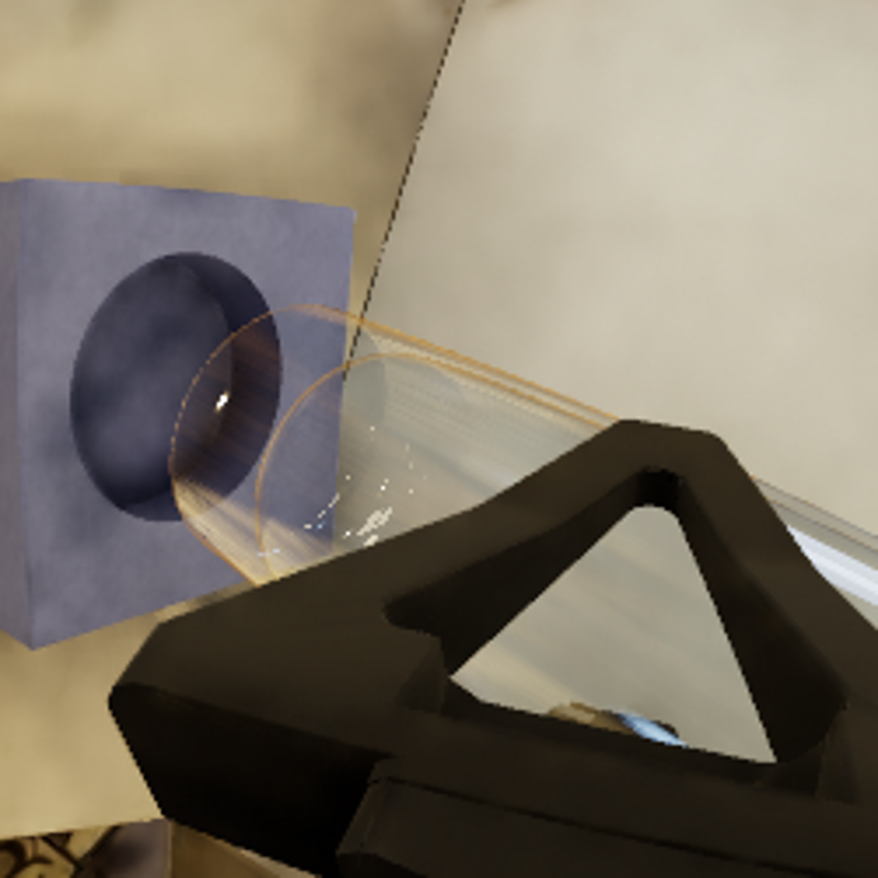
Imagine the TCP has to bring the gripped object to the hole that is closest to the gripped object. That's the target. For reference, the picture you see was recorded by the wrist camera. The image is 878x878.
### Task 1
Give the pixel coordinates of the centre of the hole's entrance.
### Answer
[185, 389]

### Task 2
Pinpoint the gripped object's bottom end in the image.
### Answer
[281, 432]

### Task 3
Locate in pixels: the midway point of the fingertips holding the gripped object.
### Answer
[652, 599]

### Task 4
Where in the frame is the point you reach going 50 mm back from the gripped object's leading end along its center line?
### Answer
[464, 537]

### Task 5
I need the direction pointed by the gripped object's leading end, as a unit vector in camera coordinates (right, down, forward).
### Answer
[-0.71, -0.45, 0.55]

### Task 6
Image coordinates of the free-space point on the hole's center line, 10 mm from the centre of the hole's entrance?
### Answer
[216, 395]

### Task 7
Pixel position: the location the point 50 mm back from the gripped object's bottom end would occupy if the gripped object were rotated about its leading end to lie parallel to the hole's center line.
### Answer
[492, 482]

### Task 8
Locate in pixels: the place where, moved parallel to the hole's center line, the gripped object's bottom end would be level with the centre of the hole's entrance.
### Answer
[212, 417]

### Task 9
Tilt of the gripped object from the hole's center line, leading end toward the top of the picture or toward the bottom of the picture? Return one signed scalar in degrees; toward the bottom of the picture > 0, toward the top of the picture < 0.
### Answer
-11

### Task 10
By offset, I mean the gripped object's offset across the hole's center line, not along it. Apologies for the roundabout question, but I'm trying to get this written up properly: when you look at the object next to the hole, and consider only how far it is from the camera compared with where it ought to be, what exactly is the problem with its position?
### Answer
It's too far from the camera

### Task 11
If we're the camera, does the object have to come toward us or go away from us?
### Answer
toward us

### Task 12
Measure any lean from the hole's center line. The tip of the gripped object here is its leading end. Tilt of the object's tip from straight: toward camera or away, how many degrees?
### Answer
Away, 3°

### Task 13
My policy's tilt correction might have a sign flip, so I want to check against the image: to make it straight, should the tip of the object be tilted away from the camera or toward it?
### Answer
The tip should be tilted toward the camera.
